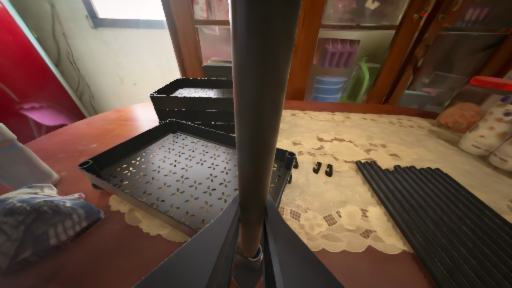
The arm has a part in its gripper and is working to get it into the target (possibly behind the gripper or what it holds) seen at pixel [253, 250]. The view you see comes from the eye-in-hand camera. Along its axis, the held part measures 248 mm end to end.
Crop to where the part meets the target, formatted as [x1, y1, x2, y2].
[170, 188, 270, 288]
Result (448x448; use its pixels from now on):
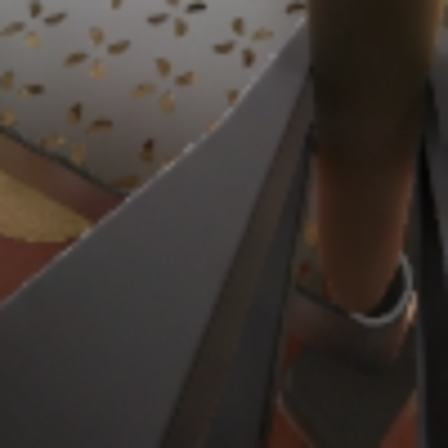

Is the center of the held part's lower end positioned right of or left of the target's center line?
Left

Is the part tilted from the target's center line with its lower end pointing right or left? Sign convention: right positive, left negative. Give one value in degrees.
-1

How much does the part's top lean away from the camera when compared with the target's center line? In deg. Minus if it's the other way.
-5

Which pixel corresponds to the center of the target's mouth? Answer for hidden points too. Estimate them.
(374, 279)

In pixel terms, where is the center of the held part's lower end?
(357, 277)

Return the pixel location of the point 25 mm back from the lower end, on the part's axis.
(359, 237)

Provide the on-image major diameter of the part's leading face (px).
71

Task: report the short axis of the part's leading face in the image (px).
60

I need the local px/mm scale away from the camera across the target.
5.0

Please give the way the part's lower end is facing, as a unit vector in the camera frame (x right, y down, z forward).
[-0.05, 0.76, 0.65]

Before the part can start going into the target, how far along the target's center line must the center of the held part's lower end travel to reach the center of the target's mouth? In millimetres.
3.2 mm

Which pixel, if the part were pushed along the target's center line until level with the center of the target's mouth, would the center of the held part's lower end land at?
(357, 283)

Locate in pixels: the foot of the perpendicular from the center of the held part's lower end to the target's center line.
(374, 273)

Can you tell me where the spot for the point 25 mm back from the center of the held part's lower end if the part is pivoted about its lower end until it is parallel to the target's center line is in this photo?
(358, 226)
